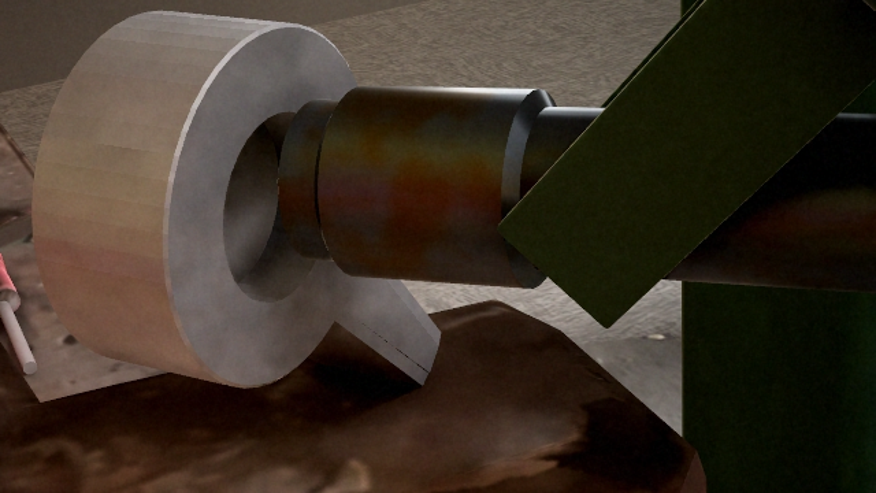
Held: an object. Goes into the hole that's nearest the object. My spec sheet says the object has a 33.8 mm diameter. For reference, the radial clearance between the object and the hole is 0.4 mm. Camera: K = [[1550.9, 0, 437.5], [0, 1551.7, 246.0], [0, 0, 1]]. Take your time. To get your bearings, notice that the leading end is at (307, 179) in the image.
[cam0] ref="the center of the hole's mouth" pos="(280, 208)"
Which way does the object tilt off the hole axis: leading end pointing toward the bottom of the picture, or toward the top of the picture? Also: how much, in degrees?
Down, 6 deg
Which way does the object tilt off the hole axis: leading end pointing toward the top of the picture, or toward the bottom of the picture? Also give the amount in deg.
Down, 6 deg
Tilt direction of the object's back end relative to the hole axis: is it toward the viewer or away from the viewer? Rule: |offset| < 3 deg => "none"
Away
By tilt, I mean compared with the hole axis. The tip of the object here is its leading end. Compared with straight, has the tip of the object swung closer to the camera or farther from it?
closer
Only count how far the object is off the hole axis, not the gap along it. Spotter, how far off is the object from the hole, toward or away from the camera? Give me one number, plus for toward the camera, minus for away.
-2.9 mm
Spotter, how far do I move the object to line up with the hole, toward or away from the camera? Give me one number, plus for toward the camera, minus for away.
+2.9 mm
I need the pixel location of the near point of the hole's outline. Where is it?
(224, 200)
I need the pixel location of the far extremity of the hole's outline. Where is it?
(330, 214)
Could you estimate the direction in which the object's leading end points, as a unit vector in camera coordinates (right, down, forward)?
[-0.92, -0.06, 0.39]
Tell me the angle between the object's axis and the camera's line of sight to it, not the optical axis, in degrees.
62 deg
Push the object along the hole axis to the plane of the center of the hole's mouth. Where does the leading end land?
(294, 177)
